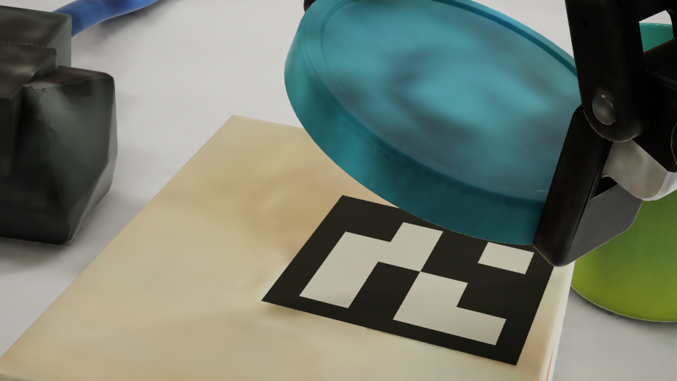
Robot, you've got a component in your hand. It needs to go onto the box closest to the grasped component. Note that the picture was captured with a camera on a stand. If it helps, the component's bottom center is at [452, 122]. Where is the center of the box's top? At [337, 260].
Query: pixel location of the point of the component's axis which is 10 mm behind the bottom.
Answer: [471, 83]

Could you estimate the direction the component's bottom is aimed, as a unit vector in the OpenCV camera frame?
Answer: [-0.34, 0.75, 0.58]

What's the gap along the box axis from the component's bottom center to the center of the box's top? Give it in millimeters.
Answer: 38 mm

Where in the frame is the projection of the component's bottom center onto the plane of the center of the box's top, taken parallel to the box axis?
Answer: [429, 285]

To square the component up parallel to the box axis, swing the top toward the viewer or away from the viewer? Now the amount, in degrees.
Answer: 9.3° away

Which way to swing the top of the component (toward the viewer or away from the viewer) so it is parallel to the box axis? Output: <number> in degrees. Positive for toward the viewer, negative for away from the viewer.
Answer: -9.3

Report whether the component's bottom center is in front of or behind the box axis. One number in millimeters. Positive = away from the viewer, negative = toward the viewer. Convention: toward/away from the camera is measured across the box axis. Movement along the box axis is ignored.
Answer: -6

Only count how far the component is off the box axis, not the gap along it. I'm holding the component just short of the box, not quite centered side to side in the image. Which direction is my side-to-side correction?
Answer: Leftward.

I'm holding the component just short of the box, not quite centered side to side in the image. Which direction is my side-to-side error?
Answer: Rightward.

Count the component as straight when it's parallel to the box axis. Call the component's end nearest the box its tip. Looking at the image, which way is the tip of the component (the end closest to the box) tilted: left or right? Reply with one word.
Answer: left
